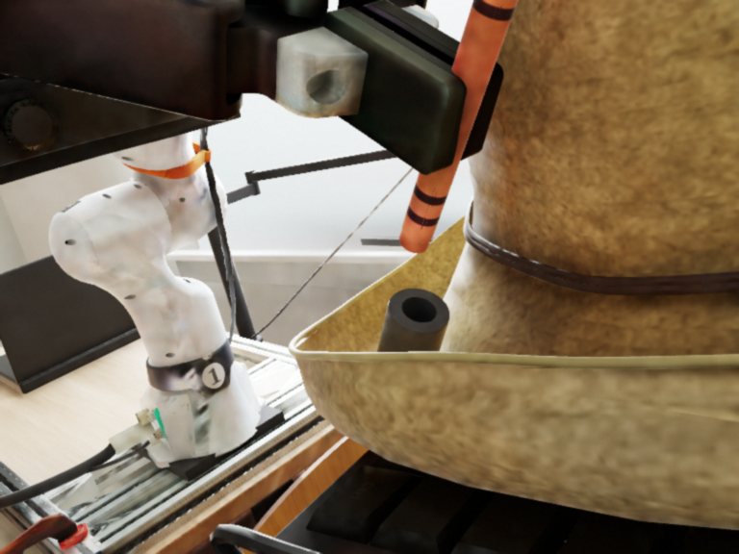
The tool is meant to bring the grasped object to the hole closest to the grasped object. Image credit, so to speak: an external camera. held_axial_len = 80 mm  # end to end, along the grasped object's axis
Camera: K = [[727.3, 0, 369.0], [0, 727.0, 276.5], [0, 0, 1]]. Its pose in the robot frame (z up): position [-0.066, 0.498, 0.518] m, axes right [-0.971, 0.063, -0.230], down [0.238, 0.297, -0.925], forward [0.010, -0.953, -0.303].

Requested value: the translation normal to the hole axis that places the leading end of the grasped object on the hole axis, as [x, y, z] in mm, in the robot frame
[-3.7, 4.1, -3.5]
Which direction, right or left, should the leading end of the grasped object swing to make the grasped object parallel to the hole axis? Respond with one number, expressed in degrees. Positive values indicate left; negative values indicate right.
-4.0
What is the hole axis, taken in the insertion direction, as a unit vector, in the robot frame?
[0.32, -0.42, -0.85]
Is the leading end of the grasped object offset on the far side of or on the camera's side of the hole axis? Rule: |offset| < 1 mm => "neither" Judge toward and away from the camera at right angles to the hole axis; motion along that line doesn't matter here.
far side
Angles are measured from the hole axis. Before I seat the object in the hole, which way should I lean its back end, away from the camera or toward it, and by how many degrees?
Away from the camera, by 2.6 degrees.
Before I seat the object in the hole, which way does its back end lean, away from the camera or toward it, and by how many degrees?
Toward the camera, by 2.6 degrees.
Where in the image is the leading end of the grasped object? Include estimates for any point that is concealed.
[413, 243]
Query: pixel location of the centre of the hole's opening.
[419, 309]
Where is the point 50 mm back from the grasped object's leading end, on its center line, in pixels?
[475, 61]
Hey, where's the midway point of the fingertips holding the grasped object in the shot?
[466, 124]
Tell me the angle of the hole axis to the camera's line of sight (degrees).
46.8°
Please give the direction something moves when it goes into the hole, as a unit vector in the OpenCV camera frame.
[-0.15, 0.73, 0.66]
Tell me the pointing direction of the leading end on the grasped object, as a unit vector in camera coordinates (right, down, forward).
[-0.20, 0.69, 0.70]
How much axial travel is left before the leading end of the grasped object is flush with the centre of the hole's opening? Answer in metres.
0.0178 m
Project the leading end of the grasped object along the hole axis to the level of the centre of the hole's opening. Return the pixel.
[400, 295]
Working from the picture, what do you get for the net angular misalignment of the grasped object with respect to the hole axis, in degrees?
4.7°
